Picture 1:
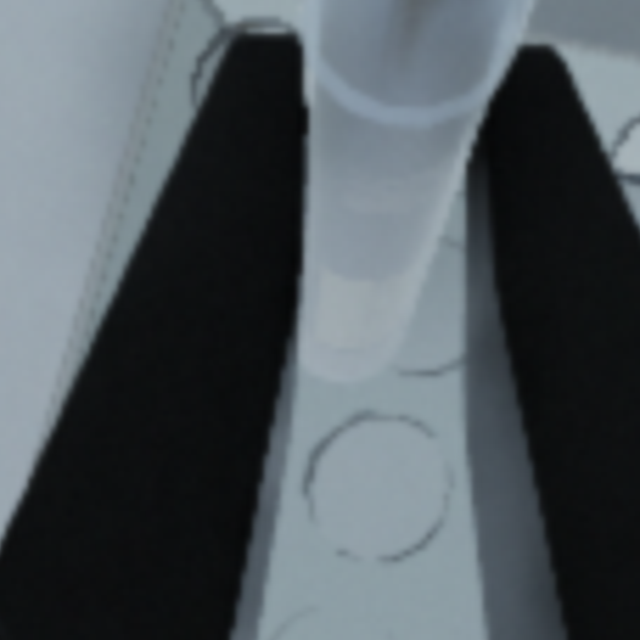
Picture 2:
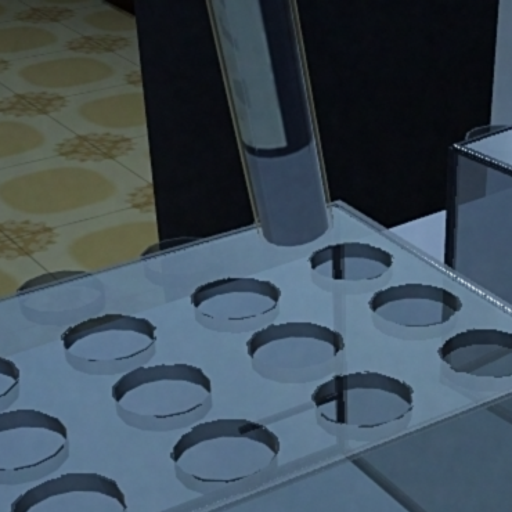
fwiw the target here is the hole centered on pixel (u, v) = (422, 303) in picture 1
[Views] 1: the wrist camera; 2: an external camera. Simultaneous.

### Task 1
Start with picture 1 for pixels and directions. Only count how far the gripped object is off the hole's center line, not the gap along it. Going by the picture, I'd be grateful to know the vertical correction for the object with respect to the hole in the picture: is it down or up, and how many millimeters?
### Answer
Up, 3.9 mm
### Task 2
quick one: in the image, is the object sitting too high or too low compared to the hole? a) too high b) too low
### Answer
b
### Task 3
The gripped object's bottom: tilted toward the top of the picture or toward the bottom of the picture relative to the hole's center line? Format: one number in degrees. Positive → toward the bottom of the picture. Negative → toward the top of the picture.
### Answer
-1
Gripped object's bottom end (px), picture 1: [345, 322]
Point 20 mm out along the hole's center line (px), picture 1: [389, 255]
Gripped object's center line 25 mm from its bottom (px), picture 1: [357, 263]
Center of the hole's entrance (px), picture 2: [295, 345]
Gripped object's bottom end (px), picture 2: [296, 228]
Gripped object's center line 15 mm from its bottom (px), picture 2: [273, 115]
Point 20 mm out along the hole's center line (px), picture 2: [290, 194]
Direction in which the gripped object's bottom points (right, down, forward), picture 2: [0.14, 0.70, 0.70]
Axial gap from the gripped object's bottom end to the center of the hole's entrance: 13.2 mm
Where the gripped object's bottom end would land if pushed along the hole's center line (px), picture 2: [299, 323]
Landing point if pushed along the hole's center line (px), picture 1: [369, 349]
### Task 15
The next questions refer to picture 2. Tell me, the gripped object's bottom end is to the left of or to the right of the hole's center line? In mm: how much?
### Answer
0.5 mm right
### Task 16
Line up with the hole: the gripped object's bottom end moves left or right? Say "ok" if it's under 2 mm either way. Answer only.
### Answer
ok
